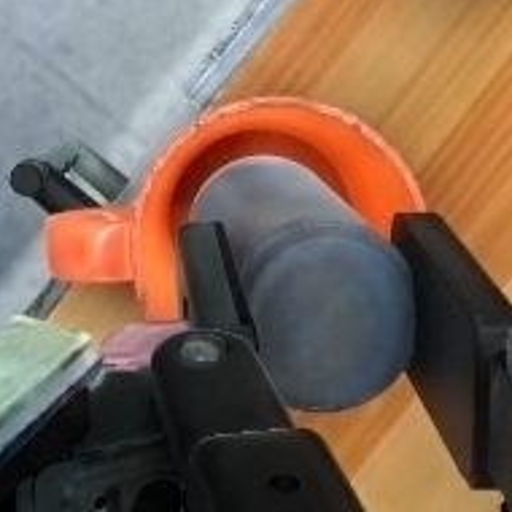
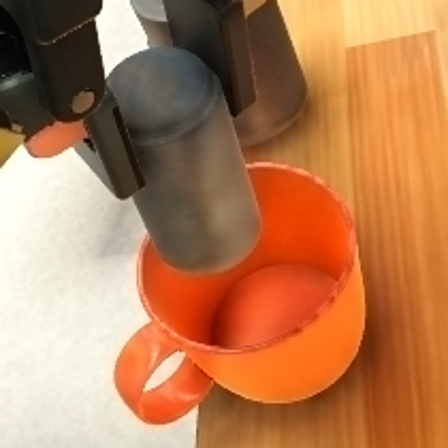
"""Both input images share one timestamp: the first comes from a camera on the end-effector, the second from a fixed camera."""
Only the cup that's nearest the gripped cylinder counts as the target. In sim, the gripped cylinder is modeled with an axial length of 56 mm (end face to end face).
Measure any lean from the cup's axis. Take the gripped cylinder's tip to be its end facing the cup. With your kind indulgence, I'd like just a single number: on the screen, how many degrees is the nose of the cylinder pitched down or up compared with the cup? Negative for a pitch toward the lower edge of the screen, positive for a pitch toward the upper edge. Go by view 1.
+6°
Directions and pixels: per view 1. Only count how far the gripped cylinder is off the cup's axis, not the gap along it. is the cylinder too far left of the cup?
yes
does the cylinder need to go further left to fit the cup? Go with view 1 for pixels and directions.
no
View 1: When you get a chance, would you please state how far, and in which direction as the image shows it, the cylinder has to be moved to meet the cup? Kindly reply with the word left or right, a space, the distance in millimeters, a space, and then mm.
right 4.0 mm
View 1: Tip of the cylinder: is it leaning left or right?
Left.
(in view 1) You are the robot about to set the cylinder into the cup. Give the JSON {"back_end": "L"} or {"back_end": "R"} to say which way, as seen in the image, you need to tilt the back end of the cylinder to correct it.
{"back_end": "L"}
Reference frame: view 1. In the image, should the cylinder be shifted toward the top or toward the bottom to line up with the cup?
Toward the bottom
